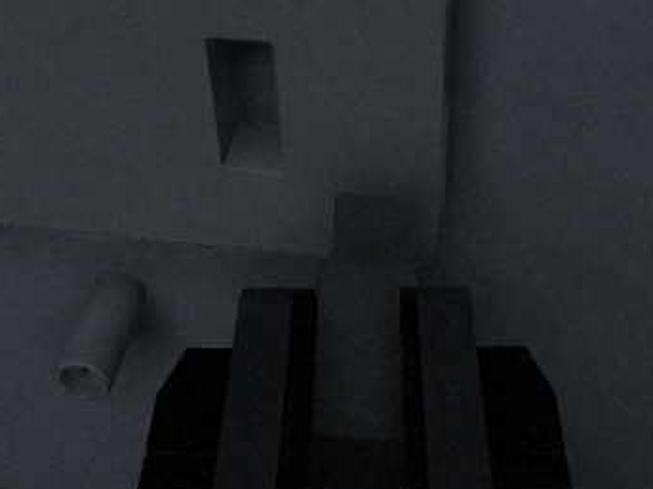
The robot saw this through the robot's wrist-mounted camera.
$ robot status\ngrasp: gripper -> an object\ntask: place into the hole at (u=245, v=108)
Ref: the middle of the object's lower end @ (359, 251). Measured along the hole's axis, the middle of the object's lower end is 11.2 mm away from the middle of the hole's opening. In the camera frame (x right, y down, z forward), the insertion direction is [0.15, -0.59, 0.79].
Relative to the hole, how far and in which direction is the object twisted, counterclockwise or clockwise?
It's twisted 7° clockwise.
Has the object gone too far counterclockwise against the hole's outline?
No
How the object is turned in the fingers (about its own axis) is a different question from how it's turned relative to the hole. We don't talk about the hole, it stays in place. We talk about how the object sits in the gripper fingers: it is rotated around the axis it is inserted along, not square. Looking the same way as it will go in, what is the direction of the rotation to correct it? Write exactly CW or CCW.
CCW
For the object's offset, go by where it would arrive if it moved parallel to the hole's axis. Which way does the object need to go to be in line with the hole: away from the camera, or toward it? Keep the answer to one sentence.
It needs to go toward the camera.
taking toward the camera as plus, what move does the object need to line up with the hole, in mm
+5.7 mm
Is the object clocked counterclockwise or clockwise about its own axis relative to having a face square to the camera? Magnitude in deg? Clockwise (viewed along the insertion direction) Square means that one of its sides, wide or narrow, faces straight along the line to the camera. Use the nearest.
5° clockwise
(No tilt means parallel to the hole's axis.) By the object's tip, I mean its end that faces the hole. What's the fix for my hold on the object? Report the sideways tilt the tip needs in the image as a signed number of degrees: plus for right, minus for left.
8°
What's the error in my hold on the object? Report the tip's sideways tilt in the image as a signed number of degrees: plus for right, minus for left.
-8°
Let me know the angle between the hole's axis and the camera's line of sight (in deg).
43
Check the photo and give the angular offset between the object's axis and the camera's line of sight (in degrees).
49
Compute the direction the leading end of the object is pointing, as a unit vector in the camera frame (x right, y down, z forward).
[0.01, -0.62, 0.79]
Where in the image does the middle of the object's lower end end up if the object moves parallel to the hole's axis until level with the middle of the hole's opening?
(373, 181)
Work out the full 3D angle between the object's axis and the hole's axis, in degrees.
8
